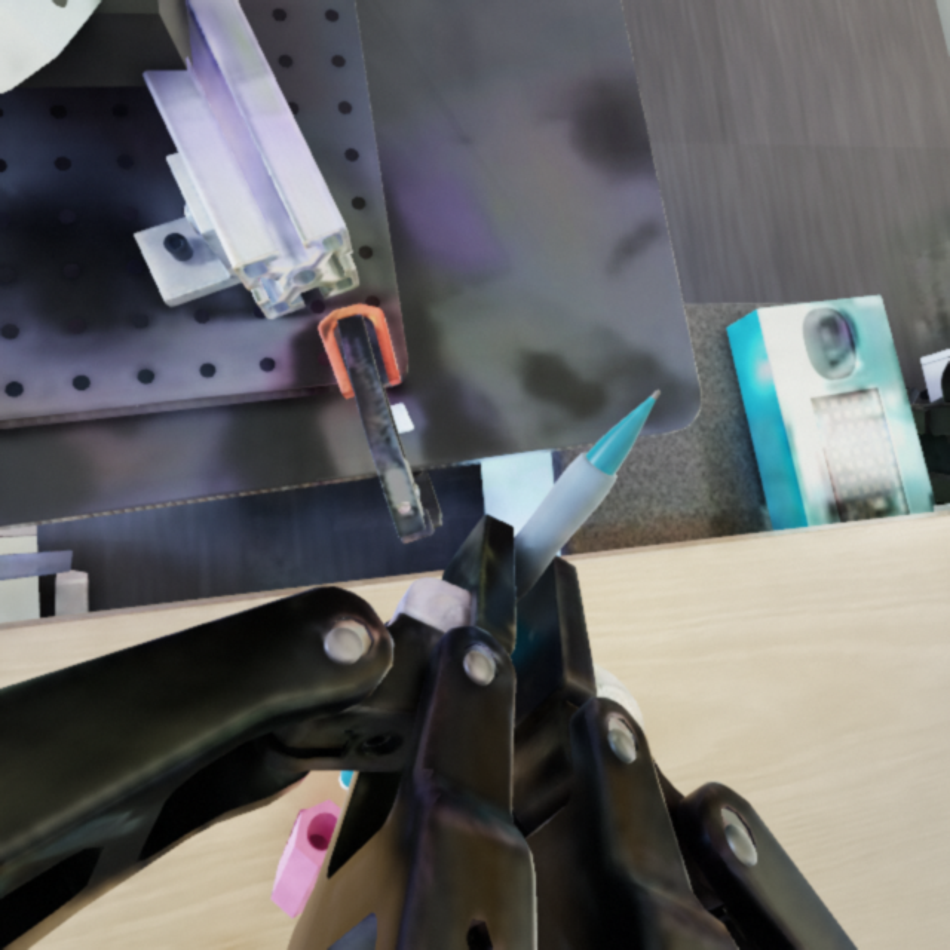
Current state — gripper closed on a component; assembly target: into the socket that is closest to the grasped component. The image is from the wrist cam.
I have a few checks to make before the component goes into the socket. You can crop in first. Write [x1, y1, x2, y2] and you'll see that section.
[230, 730, 390, 890]
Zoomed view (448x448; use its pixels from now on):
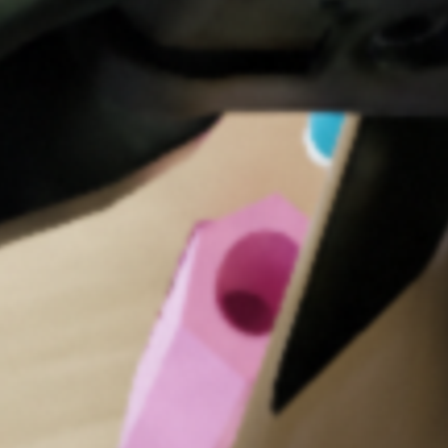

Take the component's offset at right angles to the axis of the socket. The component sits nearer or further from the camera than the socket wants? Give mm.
Nearer, 1.6 mm.

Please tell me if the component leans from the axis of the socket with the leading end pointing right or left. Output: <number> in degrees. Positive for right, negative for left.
-8

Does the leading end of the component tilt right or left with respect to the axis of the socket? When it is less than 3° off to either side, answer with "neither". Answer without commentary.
left

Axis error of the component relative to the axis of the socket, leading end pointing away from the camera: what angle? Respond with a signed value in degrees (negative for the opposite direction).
2
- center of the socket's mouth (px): (262, 281)
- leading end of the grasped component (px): (329, 139)
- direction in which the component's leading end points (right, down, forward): [-0.50, 0.76, 0.42]
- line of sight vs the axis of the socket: 27°
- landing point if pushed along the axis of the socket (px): (255, 293)
